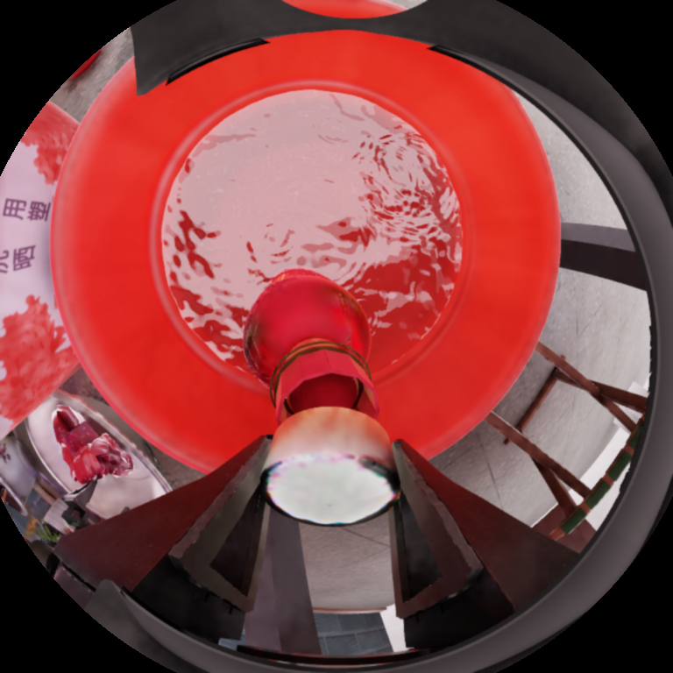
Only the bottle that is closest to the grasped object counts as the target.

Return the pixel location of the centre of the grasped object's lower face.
(331, 451)

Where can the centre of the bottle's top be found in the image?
(329, 416)

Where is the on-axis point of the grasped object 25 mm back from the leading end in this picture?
(328, 505)

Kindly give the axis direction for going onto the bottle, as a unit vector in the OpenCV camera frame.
[-0.20, -0.34, 0.92]

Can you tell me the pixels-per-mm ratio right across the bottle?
2.6

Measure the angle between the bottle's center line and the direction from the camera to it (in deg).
39°

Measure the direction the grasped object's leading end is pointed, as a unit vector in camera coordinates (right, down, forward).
[0.02, -0.37, 0.93]

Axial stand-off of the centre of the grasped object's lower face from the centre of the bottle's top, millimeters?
6.6 mm

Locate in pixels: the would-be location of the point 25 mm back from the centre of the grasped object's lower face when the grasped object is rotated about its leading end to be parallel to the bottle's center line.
(345, 503)

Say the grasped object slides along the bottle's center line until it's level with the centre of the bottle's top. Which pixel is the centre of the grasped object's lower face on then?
(328, 439)

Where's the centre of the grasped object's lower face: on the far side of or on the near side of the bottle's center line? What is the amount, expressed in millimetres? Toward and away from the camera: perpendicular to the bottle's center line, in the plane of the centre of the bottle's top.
Far side, 12.0 mm

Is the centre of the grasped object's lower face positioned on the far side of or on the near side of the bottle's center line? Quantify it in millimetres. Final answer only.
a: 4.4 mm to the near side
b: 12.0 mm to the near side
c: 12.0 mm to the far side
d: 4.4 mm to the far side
c

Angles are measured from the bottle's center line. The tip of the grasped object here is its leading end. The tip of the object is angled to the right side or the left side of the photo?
It is angled to the right side.

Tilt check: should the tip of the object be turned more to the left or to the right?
left

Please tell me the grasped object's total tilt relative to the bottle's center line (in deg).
12°
